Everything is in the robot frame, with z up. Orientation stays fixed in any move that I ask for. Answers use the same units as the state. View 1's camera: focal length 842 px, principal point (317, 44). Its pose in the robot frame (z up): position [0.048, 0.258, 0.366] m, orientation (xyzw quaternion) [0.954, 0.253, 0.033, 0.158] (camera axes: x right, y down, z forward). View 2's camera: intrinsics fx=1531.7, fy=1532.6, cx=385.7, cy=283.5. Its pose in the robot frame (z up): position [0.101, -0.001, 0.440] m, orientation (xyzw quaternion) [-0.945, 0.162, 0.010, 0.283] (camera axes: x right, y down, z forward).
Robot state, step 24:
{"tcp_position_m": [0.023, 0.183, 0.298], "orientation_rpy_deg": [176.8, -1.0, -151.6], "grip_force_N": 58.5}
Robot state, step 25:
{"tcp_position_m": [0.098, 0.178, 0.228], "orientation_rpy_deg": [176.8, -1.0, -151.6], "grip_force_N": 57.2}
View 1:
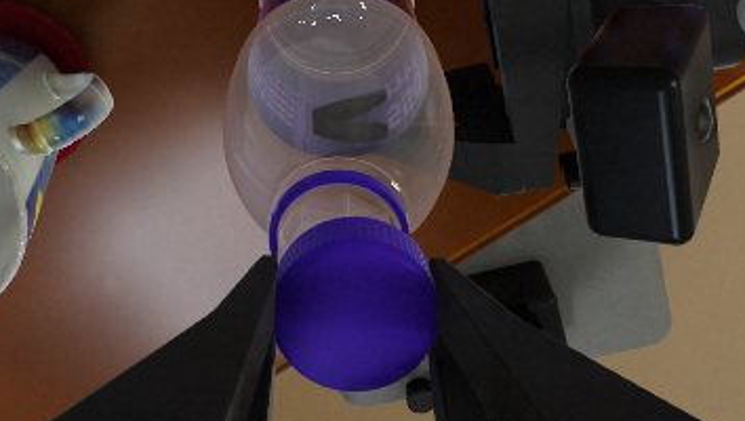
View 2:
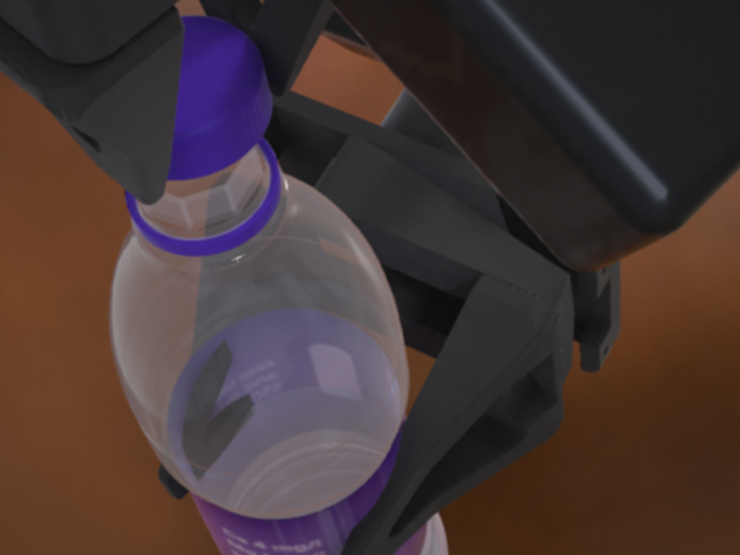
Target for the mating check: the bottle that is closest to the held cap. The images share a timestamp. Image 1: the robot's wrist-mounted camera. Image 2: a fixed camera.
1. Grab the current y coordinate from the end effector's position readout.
0.178 m
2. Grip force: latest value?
57.2 N
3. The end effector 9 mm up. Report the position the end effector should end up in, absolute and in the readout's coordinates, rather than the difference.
[0.098, 0.178, 0.237]
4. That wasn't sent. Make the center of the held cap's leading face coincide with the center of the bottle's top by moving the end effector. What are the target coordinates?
[0.096, 0.177, 0.221]
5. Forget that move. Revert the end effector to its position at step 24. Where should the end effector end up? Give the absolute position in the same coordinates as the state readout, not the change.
[0.023, 0.183, 0.298]
